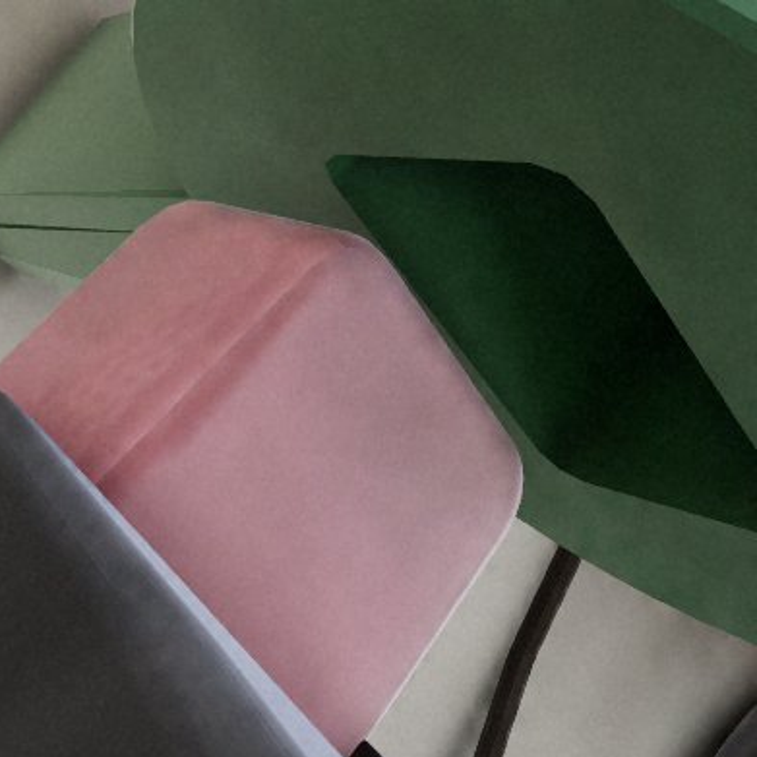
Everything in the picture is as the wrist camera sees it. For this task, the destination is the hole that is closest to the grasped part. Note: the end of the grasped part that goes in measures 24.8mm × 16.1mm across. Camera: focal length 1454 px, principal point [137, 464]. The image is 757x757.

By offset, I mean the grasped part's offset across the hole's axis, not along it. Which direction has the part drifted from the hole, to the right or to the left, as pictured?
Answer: It has drifted to the left.
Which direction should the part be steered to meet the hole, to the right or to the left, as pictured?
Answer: It should be steered to the right.
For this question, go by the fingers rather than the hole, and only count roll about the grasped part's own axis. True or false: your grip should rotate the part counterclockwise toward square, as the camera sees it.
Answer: True
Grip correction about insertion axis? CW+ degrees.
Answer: -5°
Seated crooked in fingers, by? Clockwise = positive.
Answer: +5°
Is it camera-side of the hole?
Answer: No.
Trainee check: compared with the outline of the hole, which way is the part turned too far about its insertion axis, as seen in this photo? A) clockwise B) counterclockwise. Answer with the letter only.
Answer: A
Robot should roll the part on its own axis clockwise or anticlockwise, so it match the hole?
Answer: anticlockwise
